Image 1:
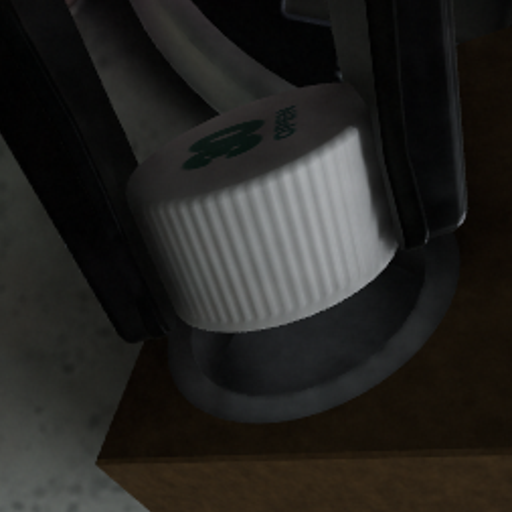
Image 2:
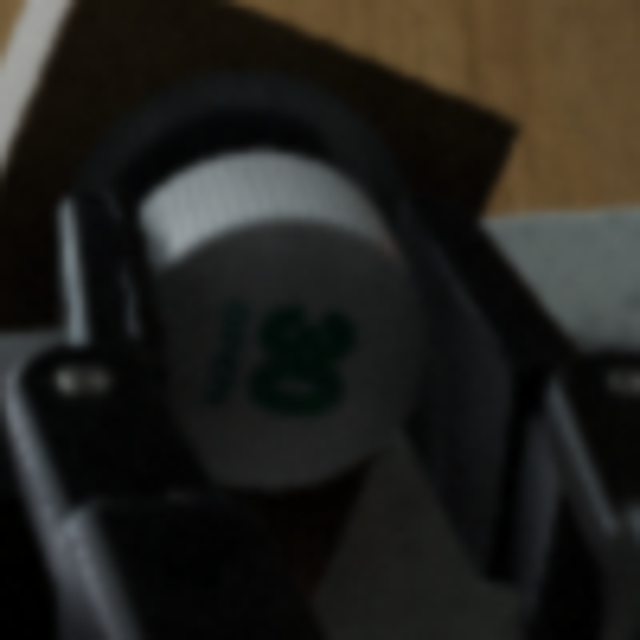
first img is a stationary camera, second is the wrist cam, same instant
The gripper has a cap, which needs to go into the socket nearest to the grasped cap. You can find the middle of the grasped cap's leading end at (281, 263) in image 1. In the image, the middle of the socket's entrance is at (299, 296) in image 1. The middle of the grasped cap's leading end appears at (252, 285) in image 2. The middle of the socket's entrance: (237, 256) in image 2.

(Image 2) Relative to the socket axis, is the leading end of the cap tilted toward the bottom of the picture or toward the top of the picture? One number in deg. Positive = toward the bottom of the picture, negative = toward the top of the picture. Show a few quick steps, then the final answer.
Leading end at (252, 285)
10 mm back along its center line: (268, 330)
If it were straight, that would be at (282, 312)
The difference has a component of 17.6 px toward the bottom of the picture
At about 9.81 px/mm, that's 17.6 / 9.81 = 1.8 mm
Its back end leans asin(1.8 / 10) = 10° that way, so its leading end points toward the top of the picture
Answer: -10

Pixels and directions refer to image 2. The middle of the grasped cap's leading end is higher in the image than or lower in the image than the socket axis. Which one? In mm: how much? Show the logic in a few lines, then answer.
Leading end at (252, 285), socket at (237, 256)
Gap along the axis ≈ 4.6 mm
Pushed straight in, it lands at (240, 273)
Its miss has a component of 17.7 px toward the bottom of the picture
Scale that way ≈ 9.08 px/mm
Offset = 17.7 / 9.08 = 1.9 mm
Answer: 1.9 mm lower

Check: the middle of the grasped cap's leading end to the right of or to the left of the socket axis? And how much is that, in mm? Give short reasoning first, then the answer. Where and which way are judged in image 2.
Leading end at (252, 285), socket at (237, 256)
Gap along the axis ≈ 4.6 mm
Pushed straight in, it lands at (240, 273)
Its miss has a component of 3.3 px to the right
Scale that way ≈ 9.02 px/mm
Offset = 3.3 / 9.02 = 0.4 mm
Answer: 0.4 mm right

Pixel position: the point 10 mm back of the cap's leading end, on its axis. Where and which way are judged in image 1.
(258, 187)

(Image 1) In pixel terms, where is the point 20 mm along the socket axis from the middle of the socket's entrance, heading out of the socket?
(233, 164)

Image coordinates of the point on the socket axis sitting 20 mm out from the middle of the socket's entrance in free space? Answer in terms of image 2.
(297, 309)

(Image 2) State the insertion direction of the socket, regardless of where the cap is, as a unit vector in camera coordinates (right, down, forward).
[-0.18, -0.14, 0.97]

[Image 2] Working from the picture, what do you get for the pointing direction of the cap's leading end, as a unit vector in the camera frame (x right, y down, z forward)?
[-0.04, -0.32, 0.95]

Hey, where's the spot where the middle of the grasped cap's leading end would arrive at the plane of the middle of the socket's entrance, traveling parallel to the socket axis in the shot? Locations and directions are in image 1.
(293, 288)

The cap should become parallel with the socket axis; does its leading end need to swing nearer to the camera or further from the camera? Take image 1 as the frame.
further

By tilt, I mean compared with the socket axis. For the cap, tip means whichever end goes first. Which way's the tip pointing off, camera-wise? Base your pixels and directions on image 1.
Toward the camera.

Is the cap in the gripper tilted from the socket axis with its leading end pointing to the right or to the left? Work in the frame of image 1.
left

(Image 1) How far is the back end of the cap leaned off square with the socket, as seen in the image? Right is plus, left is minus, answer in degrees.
9°
